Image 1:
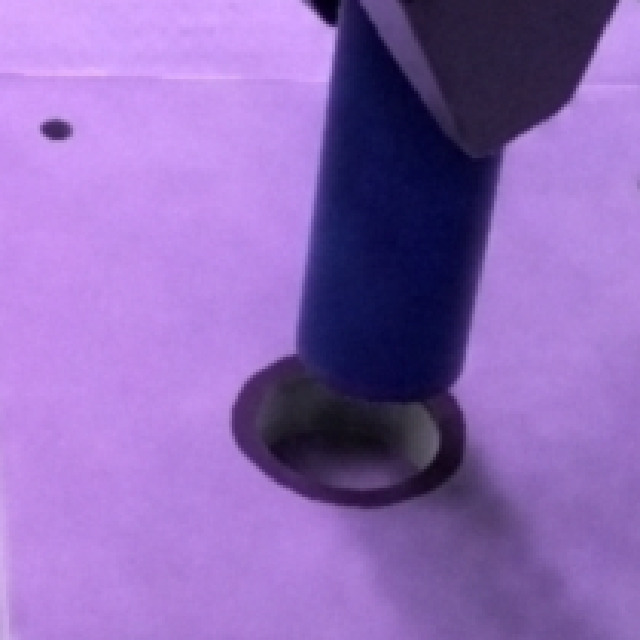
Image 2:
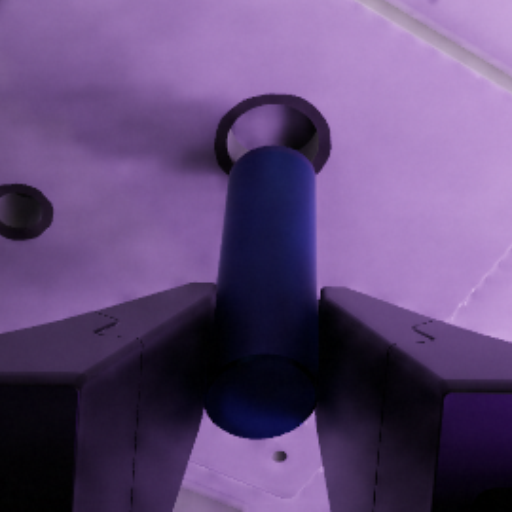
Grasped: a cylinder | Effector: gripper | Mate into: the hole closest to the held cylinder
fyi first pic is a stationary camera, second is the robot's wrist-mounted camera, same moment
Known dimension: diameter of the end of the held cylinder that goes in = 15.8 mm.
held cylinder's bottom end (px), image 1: (379,352)
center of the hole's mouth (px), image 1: (349,426)
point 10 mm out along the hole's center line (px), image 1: (361,344)
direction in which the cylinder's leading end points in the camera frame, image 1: [-0.15, 0.70, 0.70]
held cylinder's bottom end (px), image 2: (272,179)
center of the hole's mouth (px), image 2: (273,143)
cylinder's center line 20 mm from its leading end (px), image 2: (269,255)
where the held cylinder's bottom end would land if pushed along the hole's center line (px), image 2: (273,155)
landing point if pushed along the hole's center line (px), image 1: (369,415)
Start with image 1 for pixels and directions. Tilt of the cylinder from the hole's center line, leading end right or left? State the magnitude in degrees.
0 degrees
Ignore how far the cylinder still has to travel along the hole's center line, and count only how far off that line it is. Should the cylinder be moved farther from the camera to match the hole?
No
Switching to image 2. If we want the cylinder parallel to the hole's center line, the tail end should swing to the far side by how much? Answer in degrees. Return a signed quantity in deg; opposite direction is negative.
-1
